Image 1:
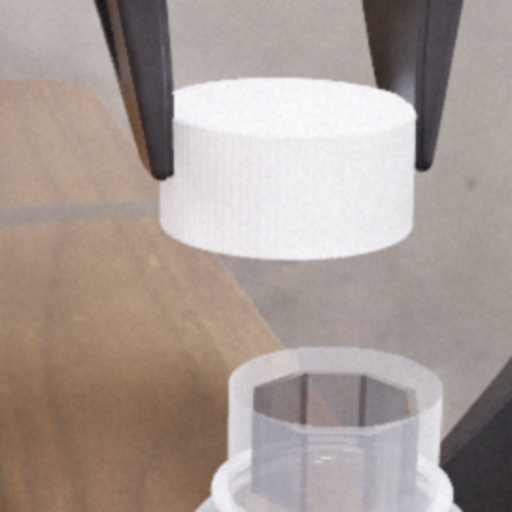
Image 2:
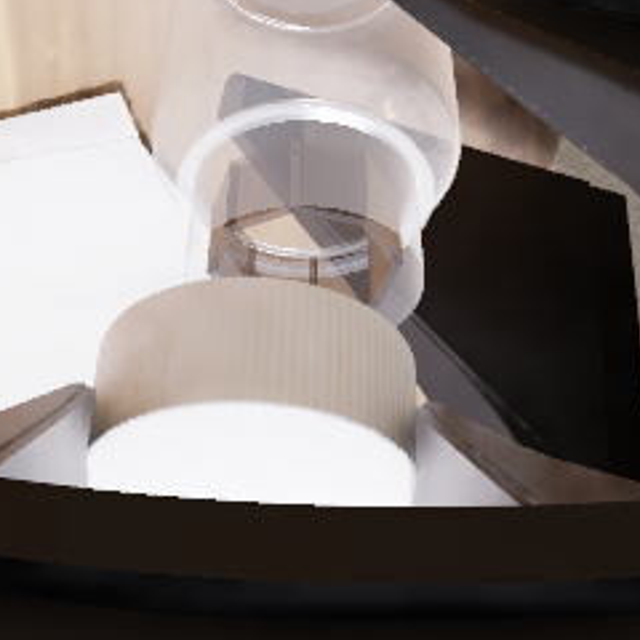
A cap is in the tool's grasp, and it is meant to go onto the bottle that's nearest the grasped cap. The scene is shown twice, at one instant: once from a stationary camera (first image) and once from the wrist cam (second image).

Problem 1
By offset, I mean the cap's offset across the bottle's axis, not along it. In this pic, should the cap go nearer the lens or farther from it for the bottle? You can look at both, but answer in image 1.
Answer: Nearer
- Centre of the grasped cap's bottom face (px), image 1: (287, 222)
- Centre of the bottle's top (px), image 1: (334, 400)
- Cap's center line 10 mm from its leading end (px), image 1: (287, 156)
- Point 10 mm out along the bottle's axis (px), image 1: (336, 337)
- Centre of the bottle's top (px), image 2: (303, 269)
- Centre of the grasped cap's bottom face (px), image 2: (256, 373)
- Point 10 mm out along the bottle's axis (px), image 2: (302, 325)
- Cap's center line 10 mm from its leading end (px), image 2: (253, 439)
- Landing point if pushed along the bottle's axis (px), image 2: (264, 224)
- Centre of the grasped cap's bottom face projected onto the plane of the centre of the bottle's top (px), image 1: (284, 381)
